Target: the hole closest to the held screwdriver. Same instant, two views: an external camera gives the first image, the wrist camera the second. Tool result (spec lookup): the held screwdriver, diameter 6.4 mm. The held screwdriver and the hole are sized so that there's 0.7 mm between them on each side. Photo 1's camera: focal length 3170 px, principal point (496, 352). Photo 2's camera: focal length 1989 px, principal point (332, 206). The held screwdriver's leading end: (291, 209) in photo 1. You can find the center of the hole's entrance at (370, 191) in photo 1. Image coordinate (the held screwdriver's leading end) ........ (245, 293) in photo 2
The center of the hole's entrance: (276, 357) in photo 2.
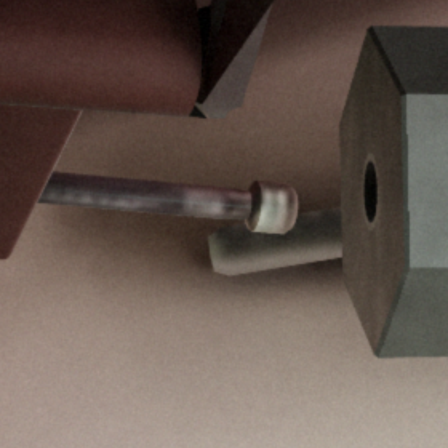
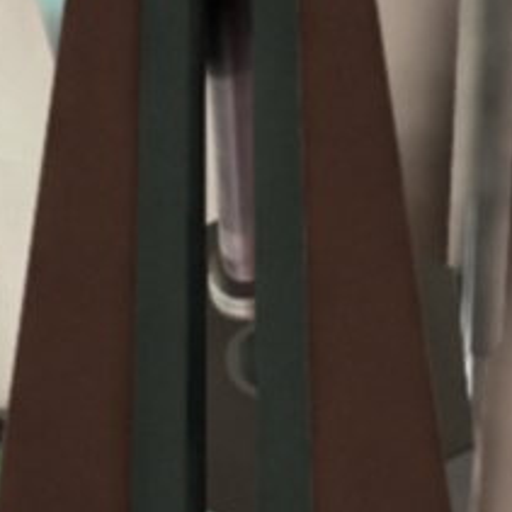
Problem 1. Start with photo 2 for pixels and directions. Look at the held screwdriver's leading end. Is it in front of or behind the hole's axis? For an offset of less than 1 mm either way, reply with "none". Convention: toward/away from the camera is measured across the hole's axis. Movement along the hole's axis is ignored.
none
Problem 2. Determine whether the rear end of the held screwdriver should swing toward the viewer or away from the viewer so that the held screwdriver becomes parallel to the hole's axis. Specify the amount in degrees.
9 degrees away
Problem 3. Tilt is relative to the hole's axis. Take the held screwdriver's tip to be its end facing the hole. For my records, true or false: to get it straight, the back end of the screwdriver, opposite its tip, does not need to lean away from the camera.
False
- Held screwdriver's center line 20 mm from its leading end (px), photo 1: (136, 195)
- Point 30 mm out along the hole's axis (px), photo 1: (133, 192)
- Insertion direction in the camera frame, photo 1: [0.97, -0.02, 0.26]
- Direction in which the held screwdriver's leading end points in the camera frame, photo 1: [0.92, 0.07, 0.39]
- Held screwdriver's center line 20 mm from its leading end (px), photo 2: (239, 181)
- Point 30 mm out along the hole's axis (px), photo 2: (270, 151)
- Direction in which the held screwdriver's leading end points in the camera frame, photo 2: [-0.01, 0.50, 0.86]
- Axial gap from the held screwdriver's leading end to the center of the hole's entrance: 10 mm
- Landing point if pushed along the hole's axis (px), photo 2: (248, 359)
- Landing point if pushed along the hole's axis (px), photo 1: (373, 208)
